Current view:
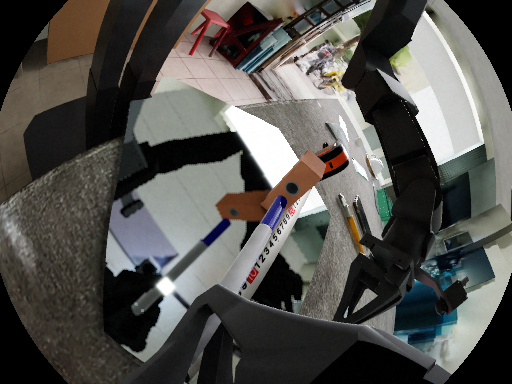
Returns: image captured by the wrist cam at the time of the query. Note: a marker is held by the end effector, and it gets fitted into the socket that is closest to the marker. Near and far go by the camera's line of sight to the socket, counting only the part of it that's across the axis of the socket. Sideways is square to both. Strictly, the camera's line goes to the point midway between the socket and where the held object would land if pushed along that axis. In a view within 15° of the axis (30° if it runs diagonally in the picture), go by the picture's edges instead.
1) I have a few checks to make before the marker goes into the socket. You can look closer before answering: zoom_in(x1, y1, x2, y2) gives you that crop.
zoom_in(230, 160, 330, 260)
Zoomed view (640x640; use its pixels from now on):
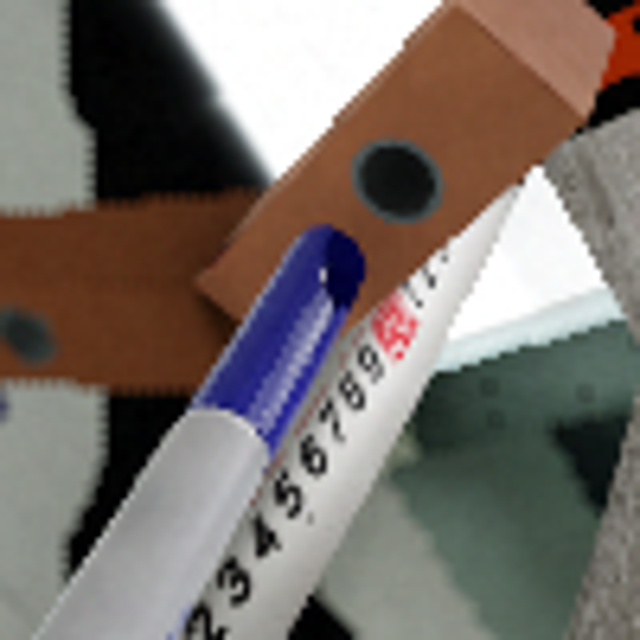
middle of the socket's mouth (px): (396, 181)
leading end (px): (329, 260)
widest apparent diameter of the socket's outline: 80 px
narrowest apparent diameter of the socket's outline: 65 px
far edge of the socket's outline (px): (379, 209)
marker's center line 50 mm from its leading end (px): (179, 521)
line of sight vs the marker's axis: 34°
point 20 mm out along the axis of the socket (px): (347, 262)
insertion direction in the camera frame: [0.45, -0.51, 0.73]
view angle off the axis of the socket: 36°
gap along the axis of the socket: 17.6 mm
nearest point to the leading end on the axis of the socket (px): (354, 252)
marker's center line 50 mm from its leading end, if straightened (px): (146, 541)
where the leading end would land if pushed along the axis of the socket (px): (374, 190)
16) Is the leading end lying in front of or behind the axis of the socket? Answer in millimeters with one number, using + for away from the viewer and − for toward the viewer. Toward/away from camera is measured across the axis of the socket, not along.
3.3
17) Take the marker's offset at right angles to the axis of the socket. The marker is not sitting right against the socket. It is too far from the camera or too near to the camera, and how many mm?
Too far from the camera, by 3.3 mm.
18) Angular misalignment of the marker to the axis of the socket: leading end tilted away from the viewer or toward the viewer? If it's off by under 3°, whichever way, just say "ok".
away
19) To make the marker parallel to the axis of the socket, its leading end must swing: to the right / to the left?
right
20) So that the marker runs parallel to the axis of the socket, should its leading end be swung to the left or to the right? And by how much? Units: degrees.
right, 2°
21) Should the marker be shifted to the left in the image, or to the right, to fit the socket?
It should be shifted to the right.
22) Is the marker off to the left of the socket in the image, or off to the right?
It's off to the left.
